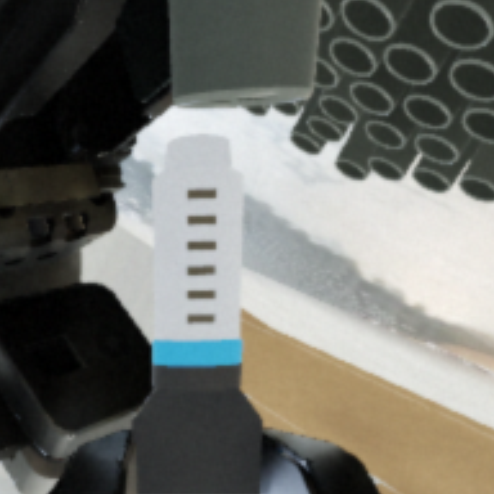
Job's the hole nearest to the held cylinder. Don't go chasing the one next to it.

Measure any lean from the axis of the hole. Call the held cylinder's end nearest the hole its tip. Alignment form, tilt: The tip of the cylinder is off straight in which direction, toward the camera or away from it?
The tip is off straight by 14° away from the camera.
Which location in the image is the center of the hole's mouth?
(241, 101)
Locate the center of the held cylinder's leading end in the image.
(198, 143)
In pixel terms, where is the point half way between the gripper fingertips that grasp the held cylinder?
(195, 440)
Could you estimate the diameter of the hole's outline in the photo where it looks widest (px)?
123
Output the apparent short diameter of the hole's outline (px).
11
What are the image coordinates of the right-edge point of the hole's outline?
(303, 97)
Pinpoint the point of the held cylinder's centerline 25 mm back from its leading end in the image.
(197, 308)
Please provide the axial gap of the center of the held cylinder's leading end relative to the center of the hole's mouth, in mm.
5.2
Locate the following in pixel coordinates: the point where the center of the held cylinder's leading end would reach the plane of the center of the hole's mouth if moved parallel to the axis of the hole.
(198, 105)
